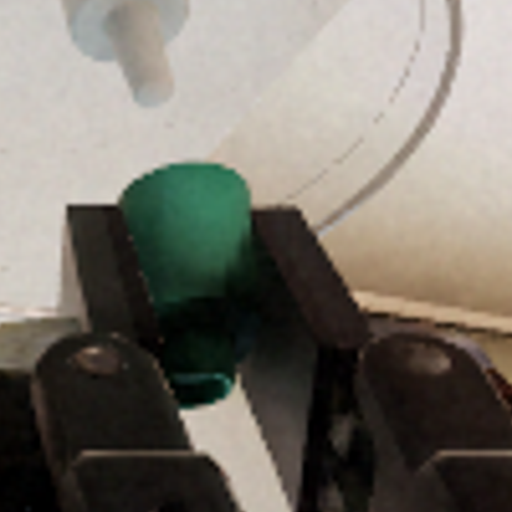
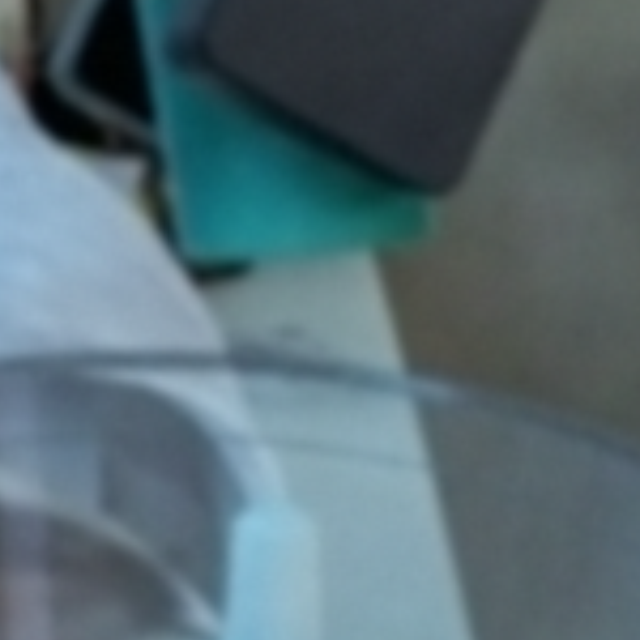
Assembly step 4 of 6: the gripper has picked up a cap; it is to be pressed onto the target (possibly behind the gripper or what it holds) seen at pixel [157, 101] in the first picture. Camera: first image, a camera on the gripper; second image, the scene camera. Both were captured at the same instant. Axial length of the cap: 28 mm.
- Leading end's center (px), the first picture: [181, 198]
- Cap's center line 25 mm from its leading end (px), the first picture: [191, 372]
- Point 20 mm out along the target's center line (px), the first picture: [197, 215]
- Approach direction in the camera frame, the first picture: [-0.20, -0.80, 0.56]
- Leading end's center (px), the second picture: [308, 250]
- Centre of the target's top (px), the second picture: [277, 506]
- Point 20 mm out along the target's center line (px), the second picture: [288, 247]
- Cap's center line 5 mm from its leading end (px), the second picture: [300, 184]
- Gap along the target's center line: 19 mm
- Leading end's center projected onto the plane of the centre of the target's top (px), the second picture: [297, 492]
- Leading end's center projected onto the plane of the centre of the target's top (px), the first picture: [144, 89]
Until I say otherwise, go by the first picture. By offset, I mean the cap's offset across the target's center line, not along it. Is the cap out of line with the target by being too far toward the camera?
Yes
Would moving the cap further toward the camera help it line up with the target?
No
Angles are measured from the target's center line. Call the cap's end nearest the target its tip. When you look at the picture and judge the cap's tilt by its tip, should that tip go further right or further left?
The tip should go further left.
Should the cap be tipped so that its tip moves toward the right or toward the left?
Its tip should move toward the left.
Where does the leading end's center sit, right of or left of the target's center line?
Left
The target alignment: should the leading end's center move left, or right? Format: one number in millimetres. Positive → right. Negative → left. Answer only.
1
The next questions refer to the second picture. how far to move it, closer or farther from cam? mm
closer, 3 mm
